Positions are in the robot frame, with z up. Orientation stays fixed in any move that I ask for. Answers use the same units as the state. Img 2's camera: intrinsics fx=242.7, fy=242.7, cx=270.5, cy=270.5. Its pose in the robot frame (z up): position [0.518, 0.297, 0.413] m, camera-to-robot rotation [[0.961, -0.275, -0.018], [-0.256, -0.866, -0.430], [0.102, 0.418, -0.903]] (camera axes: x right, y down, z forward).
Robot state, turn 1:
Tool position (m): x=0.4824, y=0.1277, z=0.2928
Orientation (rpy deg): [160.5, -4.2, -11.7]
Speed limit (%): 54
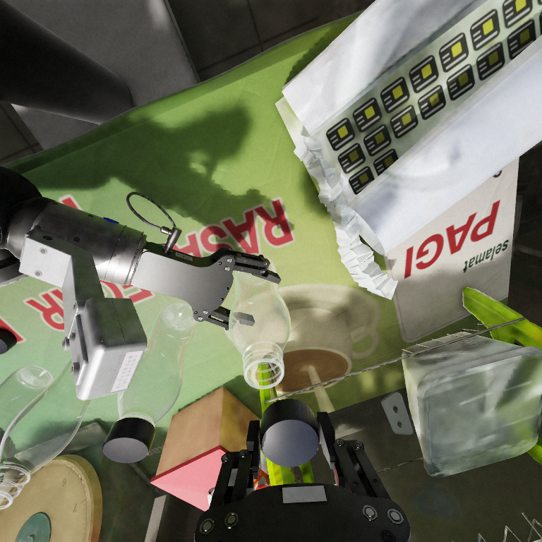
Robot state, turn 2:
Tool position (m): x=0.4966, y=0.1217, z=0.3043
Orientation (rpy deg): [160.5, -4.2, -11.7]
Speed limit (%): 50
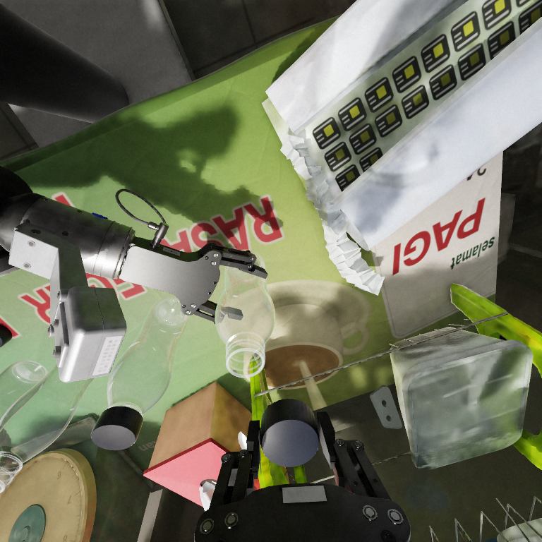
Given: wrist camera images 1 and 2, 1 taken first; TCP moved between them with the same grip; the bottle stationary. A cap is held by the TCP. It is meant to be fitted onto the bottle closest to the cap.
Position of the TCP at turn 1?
x=0.4824, y=0.1277, z=0.2928
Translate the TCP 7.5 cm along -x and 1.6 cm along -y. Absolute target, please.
x=0.4216, y=0.1057, z=0.3043
